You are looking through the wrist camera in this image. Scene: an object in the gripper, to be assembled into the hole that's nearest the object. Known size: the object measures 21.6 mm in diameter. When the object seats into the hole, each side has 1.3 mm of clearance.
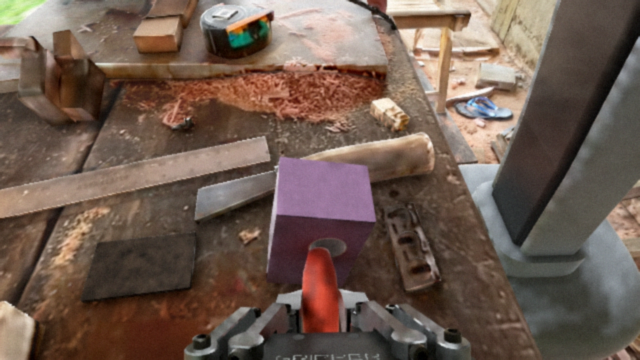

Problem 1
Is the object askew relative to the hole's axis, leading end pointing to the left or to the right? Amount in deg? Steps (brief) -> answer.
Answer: Leading end at (318, 252)
30 mm back along its center line: (320, 296)
If it were straight, that would be at (320, 296)
The difference has a component of 0.1 px to the left
At about 1.64 px/mm, that's 0.1 / 1.64 = 0.1 mm
Its back end leans asin(0.1 / 30) = 0° that way
Answer: 0°
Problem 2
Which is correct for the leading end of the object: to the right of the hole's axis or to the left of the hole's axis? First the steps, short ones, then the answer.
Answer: Leading end at (318, 252), hole at (327, 248)
Gap along the axis ≈ 2.8 mm
Pushed straight in, it lands at (318, 248)
Its miss has a component of 8.8 px to the left
Scale that way ≈ 1.49 px/mm
Offset = 8.8 / 1.49 = 5.9 mm
Answer: left
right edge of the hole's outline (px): (345, 247)
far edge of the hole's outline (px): (327, 257)
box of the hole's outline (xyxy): [309, 238, 345, 257]
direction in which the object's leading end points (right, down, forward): [-0.03, -0.76, 0.65]
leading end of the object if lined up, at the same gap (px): (327, 252)
